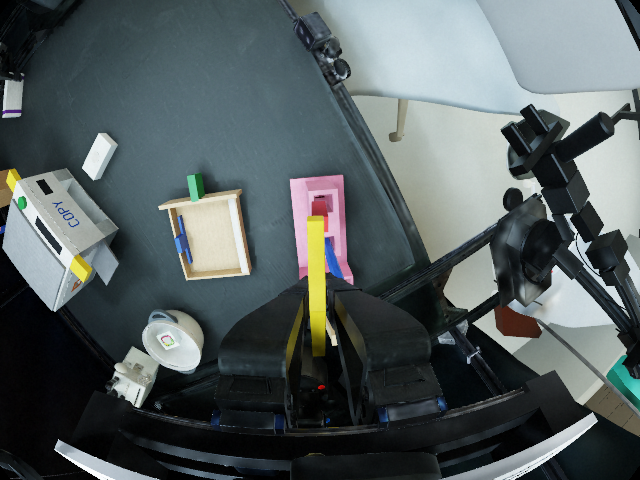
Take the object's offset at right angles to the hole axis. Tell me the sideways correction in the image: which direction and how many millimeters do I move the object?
Right, 7.9 mm
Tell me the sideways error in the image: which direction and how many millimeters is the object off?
Left, 7.9 mm
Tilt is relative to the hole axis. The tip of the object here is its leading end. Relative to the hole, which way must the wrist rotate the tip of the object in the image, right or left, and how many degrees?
Left, 4 degrees
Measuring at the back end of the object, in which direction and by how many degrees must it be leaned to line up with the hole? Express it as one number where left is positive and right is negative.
-4°
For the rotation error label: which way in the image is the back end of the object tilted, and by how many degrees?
Left, 4°
